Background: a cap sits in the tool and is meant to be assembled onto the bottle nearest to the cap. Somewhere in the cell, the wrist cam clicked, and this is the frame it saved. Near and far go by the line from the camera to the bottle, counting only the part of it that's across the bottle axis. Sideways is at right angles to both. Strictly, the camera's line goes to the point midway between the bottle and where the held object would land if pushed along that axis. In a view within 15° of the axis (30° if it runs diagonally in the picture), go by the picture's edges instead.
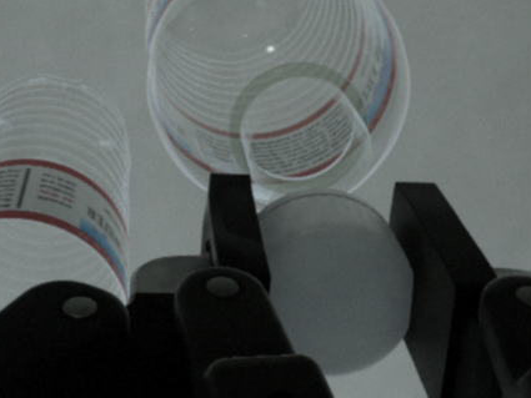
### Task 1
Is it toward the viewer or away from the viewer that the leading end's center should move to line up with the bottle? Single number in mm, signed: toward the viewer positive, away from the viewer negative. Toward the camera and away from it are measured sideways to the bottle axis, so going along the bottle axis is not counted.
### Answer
7.2
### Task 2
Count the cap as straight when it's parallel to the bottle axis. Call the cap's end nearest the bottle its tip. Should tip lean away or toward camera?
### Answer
toward
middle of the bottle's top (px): (299, 131)
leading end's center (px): (316, 264)
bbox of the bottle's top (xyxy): [228, 63, 368, 195]
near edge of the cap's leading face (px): (286, 194)
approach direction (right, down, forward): [-0.04, -0.32, 0.95]
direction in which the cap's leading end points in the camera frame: [-0.02, -0.27, 0.96]
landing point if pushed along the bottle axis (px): (281, 172)
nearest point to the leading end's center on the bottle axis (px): (339, 215)
